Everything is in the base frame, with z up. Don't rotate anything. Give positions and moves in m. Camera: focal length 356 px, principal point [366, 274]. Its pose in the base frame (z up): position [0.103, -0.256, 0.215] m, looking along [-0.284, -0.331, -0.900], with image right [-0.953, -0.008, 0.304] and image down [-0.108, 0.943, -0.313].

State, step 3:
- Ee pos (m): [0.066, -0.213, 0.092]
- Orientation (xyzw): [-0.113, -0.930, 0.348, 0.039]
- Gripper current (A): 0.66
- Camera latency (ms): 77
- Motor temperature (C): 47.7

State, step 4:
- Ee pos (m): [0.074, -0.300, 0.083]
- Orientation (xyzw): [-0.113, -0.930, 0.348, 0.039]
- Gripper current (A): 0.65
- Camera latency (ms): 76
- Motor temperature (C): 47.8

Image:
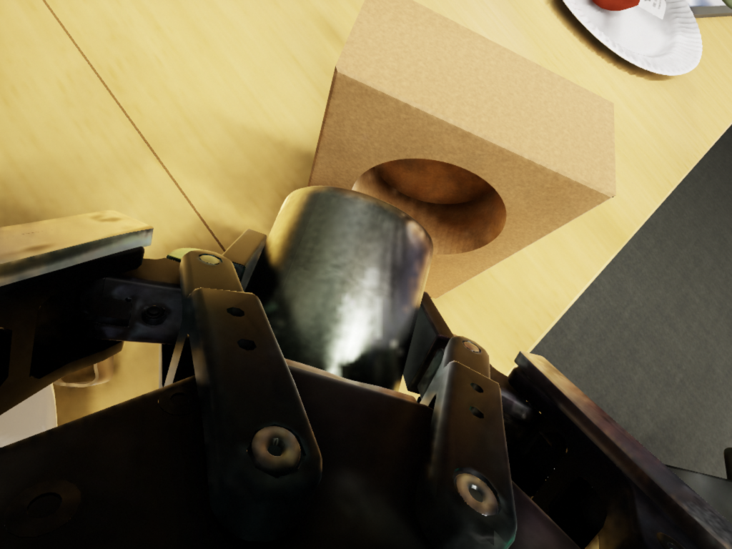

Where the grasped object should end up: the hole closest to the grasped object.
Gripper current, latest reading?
0.65 A
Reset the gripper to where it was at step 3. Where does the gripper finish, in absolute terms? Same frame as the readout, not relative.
[0.066, -0.213, 0.092]
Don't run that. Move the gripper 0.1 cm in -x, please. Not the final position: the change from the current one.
[-0.001, 0.000, 0.000]
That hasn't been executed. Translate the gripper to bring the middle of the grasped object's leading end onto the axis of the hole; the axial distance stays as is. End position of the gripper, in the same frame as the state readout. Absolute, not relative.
[0.053, -0.294, 0.086]
